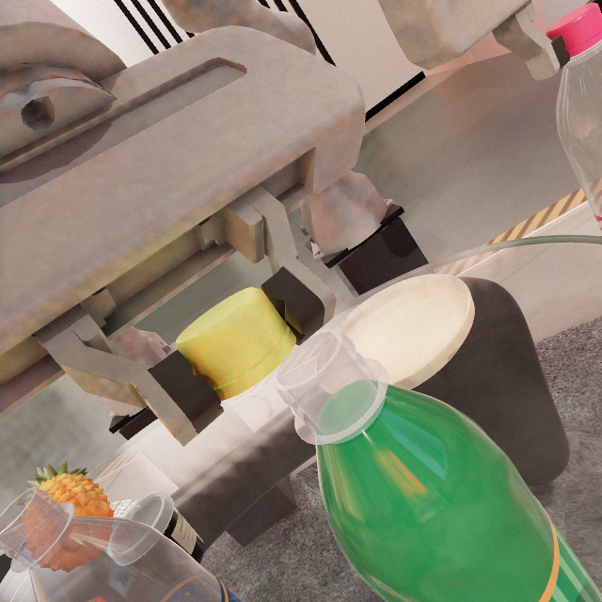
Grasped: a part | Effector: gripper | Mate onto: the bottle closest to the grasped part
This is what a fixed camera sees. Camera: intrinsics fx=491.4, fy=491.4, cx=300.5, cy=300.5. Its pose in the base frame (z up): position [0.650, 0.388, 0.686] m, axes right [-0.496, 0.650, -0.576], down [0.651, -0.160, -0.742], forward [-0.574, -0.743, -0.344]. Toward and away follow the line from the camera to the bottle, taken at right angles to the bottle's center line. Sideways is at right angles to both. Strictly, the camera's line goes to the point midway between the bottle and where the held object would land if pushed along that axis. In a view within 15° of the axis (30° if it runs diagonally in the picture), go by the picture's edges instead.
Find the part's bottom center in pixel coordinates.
(252, 366)
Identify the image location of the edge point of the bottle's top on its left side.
(273, 386)
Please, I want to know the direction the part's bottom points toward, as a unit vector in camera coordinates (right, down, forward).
[0.54, 0.81, 0.24]
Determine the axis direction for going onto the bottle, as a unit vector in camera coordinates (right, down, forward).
[0.58, 0.74, 0.34]
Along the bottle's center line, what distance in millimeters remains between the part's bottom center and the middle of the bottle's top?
6 mm
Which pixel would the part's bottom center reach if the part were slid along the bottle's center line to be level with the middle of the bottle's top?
(265, 380)
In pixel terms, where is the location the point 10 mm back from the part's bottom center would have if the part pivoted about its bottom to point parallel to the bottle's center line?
(231, 342)
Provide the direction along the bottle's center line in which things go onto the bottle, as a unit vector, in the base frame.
[0.00, 0.00, -1.00]
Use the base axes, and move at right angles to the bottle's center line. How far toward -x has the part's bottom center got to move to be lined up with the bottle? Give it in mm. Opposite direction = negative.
8
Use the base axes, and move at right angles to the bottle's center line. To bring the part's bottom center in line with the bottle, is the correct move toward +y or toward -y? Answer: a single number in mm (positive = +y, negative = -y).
13
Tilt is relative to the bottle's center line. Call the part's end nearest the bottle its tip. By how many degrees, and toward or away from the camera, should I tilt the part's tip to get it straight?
6 degrees, away from the camera.
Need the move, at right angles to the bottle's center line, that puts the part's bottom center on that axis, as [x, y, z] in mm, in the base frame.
[-8.1, 13.1, 0.0]
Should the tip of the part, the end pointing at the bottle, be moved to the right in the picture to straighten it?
Yes
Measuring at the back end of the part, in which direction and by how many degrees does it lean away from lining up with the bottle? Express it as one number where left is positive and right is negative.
-5°
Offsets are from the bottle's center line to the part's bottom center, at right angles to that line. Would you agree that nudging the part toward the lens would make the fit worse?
No
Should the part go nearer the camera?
Yes
